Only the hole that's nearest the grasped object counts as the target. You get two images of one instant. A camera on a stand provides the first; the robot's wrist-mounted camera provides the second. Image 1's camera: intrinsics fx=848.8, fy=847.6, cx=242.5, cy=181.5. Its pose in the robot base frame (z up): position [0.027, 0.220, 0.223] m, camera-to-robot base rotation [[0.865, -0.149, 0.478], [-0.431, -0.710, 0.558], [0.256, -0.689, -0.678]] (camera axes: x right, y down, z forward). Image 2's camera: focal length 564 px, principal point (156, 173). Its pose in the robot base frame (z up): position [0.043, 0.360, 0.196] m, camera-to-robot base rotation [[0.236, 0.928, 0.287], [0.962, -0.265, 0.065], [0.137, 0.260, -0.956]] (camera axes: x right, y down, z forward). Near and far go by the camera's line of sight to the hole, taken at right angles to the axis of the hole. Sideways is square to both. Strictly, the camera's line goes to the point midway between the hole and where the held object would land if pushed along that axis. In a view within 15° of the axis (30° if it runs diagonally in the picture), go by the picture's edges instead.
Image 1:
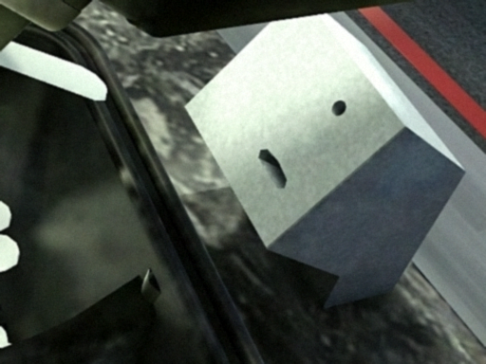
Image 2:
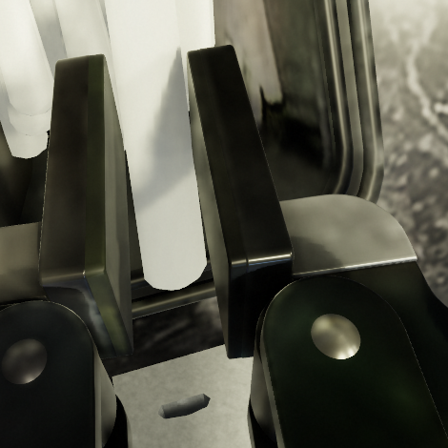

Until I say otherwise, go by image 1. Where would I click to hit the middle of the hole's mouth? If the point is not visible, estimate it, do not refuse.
(273, 167)
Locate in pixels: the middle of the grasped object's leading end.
(104, 87)
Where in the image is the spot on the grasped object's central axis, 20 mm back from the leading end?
(34, 63)
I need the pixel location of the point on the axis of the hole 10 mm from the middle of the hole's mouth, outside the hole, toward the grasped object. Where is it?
(254, 158)
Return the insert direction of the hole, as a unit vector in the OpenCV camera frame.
[0.57, 0.27, 0.78]
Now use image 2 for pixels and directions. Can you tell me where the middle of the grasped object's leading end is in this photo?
(179, 286)
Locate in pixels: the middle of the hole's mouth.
(184, 407)
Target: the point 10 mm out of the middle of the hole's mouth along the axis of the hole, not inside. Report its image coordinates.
(181, 396)
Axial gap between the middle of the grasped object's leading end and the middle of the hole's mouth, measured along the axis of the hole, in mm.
66.1 mm
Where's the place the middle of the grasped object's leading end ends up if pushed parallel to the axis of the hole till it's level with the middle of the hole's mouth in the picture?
(198, 388)
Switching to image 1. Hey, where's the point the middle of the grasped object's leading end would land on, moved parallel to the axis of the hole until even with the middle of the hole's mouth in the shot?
(255, 164)
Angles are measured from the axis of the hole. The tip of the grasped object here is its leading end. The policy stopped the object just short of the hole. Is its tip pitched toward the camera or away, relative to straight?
Its tip is pitched toward the camera.
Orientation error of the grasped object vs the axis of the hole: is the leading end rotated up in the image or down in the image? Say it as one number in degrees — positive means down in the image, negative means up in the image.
-6
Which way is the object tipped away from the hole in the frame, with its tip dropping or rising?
rising
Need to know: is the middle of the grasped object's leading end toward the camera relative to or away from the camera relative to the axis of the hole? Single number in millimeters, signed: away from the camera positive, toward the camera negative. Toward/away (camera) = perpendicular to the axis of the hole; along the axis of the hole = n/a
6.7
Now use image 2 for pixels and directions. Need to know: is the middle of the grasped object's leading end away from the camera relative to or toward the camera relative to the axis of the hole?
away
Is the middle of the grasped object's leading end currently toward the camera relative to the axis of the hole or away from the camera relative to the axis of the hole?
away
